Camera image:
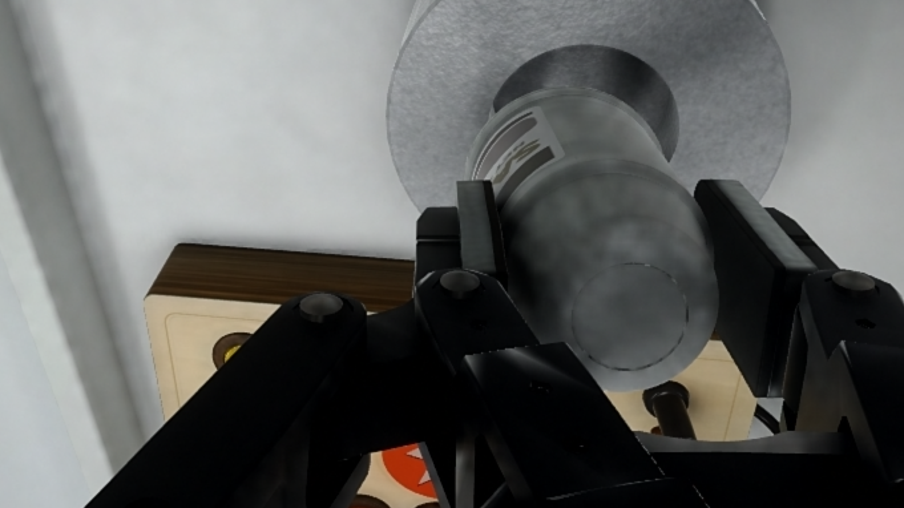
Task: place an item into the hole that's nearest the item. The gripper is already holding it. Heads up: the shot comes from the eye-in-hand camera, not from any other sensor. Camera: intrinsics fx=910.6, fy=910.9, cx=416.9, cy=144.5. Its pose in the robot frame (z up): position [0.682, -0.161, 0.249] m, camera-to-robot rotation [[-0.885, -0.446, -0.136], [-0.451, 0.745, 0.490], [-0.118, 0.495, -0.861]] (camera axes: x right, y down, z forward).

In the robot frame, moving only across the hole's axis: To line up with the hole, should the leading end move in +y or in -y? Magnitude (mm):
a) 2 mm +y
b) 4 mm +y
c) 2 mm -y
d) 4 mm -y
c
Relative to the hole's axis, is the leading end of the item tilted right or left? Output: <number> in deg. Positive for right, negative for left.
-8
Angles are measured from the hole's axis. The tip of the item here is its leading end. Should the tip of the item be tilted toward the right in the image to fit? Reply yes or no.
yes
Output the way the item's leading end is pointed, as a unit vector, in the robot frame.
[-0.03, 0.29, -0.96]
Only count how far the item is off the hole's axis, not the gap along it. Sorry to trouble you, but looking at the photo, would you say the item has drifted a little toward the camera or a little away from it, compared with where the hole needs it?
toward
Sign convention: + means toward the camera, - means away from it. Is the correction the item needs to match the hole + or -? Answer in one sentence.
The correction is -.
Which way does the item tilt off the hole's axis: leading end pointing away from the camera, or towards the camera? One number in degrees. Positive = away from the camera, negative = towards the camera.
15
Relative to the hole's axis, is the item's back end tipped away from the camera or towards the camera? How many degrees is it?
15° towards
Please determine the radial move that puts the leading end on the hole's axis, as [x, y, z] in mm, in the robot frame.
[-5.0, -1.6, 0.0]
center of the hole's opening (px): (582, 131)
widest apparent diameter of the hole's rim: 192 px
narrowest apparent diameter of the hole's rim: 165 px
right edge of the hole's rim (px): (679, 125)
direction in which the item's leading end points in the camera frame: [0.01, -0.24, 0.97]
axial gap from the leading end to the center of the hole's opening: 27 mm
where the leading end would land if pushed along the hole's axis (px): (561, 127)
